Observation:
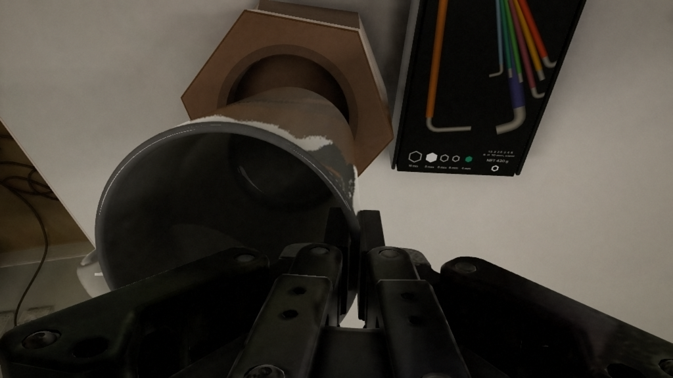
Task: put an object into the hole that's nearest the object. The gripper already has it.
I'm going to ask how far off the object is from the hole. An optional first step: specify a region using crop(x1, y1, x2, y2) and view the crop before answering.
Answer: crop(120, 10, 420, 310)
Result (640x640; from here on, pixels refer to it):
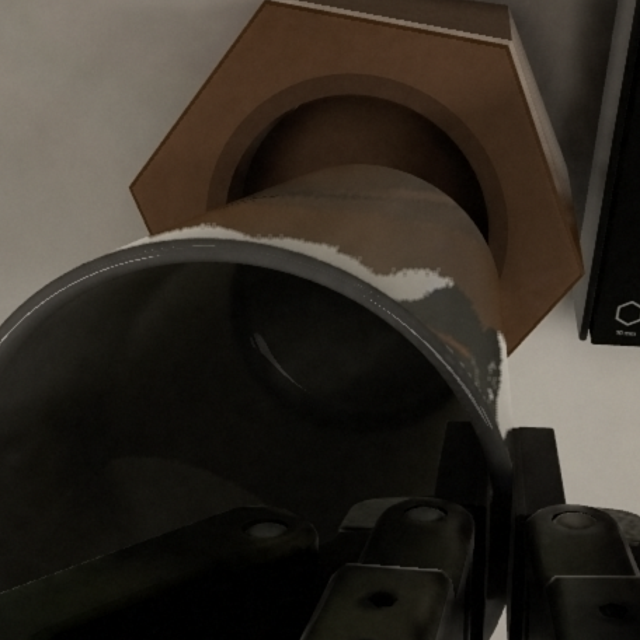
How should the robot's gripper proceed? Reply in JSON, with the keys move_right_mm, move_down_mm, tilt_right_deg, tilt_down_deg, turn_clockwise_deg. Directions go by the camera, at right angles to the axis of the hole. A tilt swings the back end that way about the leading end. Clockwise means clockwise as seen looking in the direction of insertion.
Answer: {"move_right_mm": -6.2, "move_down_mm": -12.8, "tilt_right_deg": 0, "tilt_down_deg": 0, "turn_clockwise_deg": 0}
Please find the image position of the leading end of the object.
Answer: [364, 301]
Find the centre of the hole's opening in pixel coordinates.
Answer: [355, 231]
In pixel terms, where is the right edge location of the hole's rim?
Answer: [488, 232]
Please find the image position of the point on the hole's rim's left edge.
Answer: [225, 229]
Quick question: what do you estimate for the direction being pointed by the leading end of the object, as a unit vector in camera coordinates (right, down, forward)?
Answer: [0.07, -0.33, 0.94]
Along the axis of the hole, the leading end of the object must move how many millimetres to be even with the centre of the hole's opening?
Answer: Hard to tell when looking along the axis: about 15 to 46 mm. A look from the side would help.
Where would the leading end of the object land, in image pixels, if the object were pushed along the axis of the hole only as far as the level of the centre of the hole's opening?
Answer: [379, 276]
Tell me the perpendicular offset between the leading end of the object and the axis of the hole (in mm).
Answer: 14.2 mm
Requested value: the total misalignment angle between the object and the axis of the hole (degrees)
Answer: 0°
